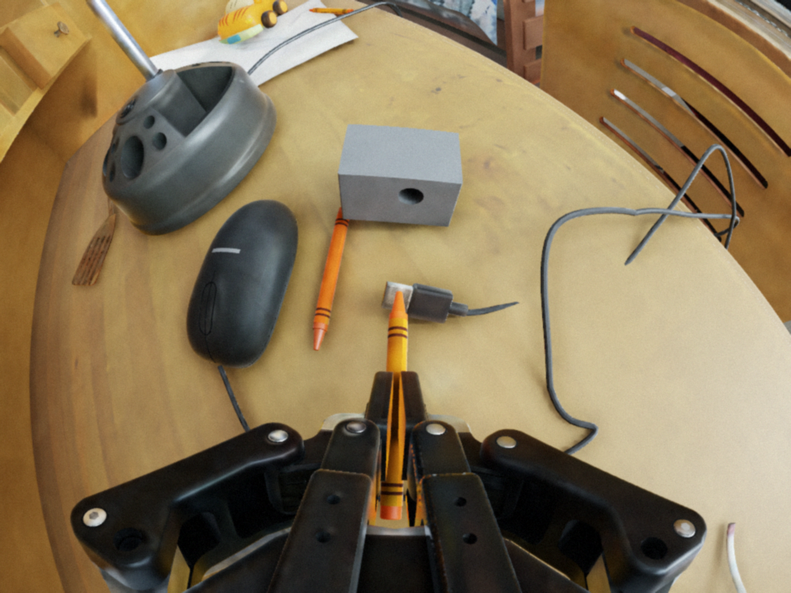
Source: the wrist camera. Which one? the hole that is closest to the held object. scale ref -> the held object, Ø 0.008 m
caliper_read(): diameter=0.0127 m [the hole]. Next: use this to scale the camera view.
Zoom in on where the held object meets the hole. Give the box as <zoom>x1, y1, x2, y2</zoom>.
<zoom>280, 140, 560, 420</zoom>
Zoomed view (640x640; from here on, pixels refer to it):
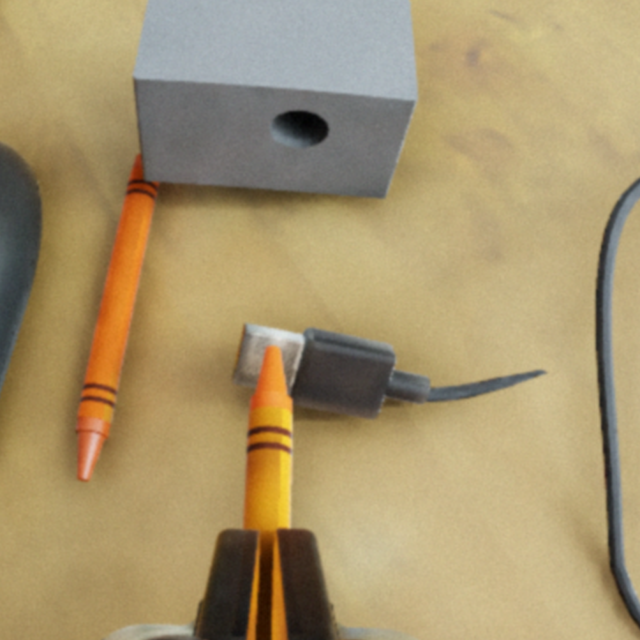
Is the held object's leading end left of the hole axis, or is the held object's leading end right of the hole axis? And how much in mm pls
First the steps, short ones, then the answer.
Leading end at (272, 347), hole at (299, 129)
Gap along the axis ≈ 50.6 mm
Pushed straight in, it lands at (283, 134)
Its miss has a component of 15.8 px left
Scale that way ≈ 4.65 px/mm
Offset = 15.8 / 4.65 = 3.4 mm
So: Left, 3.4 mm
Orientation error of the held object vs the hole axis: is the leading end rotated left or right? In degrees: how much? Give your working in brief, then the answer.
Leading end at (272, 347)
50 mm back along its center line: (263, 615)
If it were straight, that would be at (259, 618)
The difference has a component of 4.0 px right
At about 6.04 px/mm, that's 4.0 / 6.04 = 0.7 mm
Its rear end leans asin(0.7 / 50) = 1° that way, so its leading end points left
So: Left, 1°
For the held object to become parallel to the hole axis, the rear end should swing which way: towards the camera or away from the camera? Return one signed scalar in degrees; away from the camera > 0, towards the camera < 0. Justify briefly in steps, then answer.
If it were straight, the held object would be seen about 66° from end-on
It's seen about 61° from end-on
Its rear end leans 66 - 61 = 5° towards the camera, so its leading end points away from the camera
So: 5
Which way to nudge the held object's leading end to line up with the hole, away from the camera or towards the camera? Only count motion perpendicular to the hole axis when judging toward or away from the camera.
Towards
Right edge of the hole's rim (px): (329, 131)
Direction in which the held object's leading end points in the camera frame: [0.04, -0.88, 0.48]
